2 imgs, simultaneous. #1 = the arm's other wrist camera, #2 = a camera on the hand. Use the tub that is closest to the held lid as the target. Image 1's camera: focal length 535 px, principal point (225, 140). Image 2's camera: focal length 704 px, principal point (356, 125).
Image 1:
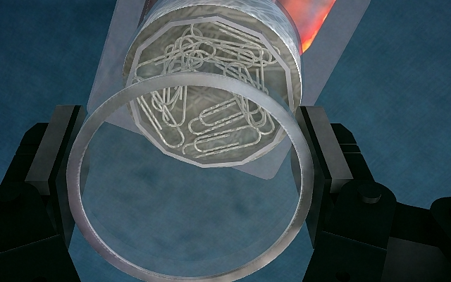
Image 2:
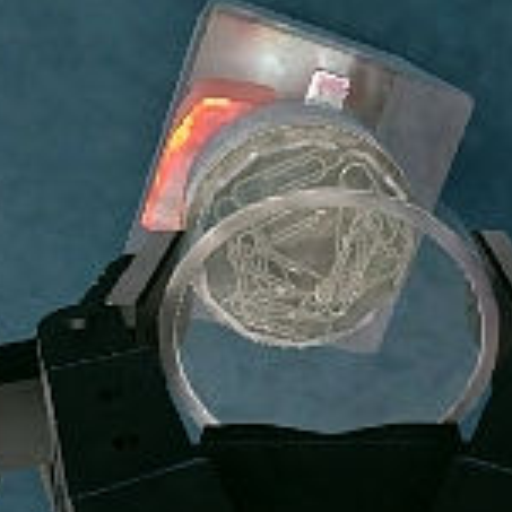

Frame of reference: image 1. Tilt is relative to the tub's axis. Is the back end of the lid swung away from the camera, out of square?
No
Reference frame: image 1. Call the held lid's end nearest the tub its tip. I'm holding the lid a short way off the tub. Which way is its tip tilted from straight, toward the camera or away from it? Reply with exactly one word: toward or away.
away
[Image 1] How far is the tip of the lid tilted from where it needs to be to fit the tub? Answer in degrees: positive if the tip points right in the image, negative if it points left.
-7°
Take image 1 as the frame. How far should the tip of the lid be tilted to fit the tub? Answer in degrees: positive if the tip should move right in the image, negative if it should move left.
+7°
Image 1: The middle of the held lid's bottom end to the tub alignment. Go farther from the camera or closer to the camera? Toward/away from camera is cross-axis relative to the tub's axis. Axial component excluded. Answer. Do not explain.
closer
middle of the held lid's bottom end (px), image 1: (191, 168)
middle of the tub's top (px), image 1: (209, 98)
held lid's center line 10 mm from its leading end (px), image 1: (192, 187)
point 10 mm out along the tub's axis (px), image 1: (205, 113)
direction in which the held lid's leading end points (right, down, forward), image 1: [-0.06, -0.43, 0.90]
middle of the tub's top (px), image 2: (306, 246)
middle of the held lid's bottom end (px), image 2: (330, 305)
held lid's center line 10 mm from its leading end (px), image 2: (330, 338)
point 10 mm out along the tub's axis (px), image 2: (311, 264)
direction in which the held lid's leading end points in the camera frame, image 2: [-0.03, -0.35, 0.94]
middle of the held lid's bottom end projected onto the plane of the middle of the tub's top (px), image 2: (307, 236)
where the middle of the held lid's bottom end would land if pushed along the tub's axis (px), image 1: (208, 105)
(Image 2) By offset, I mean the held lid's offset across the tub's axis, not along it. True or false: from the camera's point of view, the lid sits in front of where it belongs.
True
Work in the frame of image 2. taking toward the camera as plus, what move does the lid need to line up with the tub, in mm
-2.6 mm
